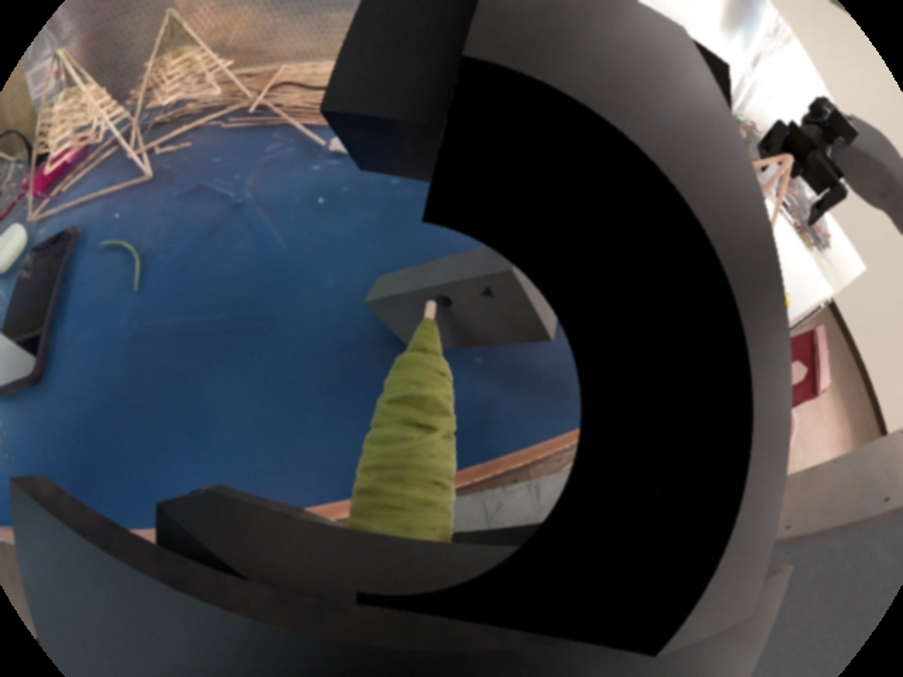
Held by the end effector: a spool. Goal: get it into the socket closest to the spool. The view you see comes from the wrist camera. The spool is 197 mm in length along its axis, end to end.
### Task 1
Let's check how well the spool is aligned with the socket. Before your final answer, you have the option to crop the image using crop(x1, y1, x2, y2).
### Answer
crop(350, 250, 500, 400)
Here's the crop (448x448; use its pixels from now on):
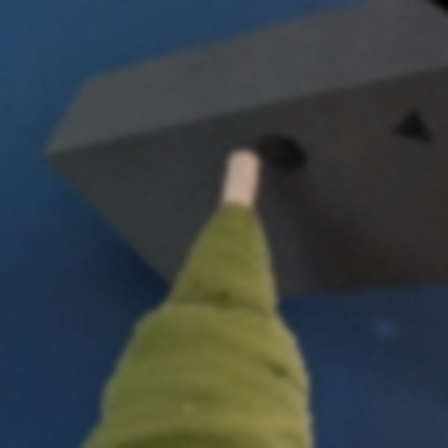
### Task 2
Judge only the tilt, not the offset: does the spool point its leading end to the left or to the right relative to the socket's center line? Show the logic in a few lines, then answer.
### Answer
Leading end at (245,157)
30 mm back along its center line: (217,335)
If it were straight, that would be at (170,322)
The difference has a component of 48.3 px to the right
At about 7.43 px/mm, that's 48.3 / 7.43 = 6.5 mm
Its back end leans asin(6.5 / 30) = 13° that way, so its leading end points to the left
So: Left
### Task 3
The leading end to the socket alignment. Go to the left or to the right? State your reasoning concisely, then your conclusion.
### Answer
Leading end at (245,157), socket at (281,152)
Gap along the axis ≈ 5.3 mm
Pushed straight in, it lands at (256,132)
Its miss has a component of 31.0 px to the left
Scale that way ≈ 6.54 px/mm
Offset = 31.0 / 6.54 = 4.7 mm
So: Right
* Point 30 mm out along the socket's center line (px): (213,311)
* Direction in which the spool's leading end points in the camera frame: [0.09, -0.85, 0.51]
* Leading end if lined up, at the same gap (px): (270,178)
